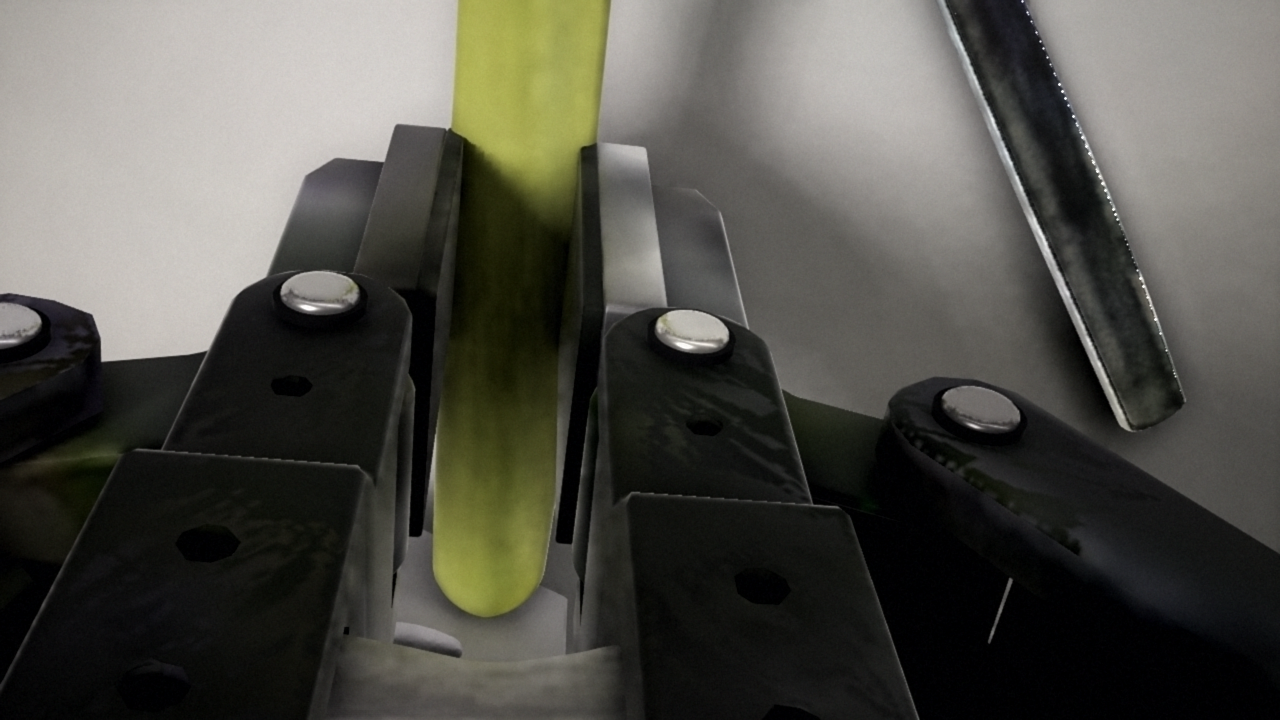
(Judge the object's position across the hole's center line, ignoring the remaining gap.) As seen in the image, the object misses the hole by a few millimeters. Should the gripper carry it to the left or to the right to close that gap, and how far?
To the left, 10.2 mm

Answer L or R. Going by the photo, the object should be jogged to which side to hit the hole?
L

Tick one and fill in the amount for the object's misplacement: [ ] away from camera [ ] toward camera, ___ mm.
Away from camera, 7.9 mm
